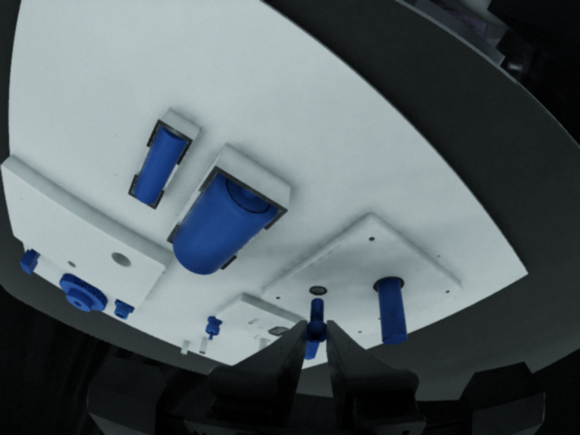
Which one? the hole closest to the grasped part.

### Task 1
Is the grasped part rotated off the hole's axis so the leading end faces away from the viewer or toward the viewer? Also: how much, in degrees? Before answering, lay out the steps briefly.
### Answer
Leading end at (317, 302)
20 mm back along its center line: (316, 326)
If it were straight, that would be at (316, 329)
The difference has a component of 2.8 px toward the viewer
At about 0.65 px/mm, that's 2.8 / 0.65 = 4.3 mm
Its rear end leans asin(4.3 / 20) = 12° that way, so its leading end points away from the viewer
=> Away, 12°

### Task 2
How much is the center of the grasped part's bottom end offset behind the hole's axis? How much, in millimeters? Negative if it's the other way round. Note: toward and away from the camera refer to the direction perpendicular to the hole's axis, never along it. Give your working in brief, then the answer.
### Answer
Leading end at (317, 302), hole at (318, 290)
Gap along the axis ≈ 12.7 mm
Pushed straight in, it lands at (318, 285)
Its miss has a component of 4.9 px toward the viewer
Scale that way ≈ 0.75 px/mm
Offset = 4.9 / 0.75 = 6.5 mm
=> -6.5
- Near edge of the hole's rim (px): (318, 287)
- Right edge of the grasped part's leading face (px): (323, 302)
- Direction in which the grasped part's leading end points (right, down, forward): [0.08, -0.53, 0.84]
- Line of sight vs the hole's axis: 59°
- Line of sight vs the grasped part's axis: 49°
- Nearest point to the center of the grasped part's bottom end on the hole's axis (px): (317, 306)
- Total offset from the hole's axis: 6.6 mm
